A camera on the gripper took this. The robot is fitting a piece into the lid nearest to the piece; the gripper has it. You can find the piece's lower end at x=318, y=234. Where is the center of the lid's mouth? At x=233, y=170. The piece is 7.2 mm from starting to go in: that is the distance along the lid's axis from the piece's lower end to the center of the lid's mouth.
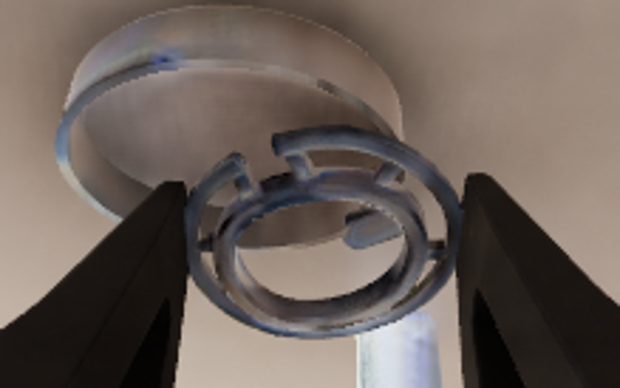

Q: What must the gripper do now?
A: Swing the piece's back end 15° away from the camera, pivoting on its leading end. Move the piece 12 mm left and 3 mm toward the camera. Then guide it straight in.
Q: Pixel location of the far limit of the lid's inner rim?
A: x=233, y=248
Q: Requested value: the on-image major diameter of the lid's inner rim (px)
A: 325 px
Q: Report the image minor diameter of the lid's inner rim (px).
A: 178 px
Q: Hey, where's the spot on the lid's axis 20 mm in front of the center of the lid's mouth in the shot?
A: x=217, y=308
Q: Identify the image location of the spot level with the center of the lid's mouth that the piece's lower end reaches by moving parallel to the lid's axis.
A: x=319, y=189
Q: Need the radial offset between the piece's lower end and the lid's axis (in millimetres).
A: 13 mm
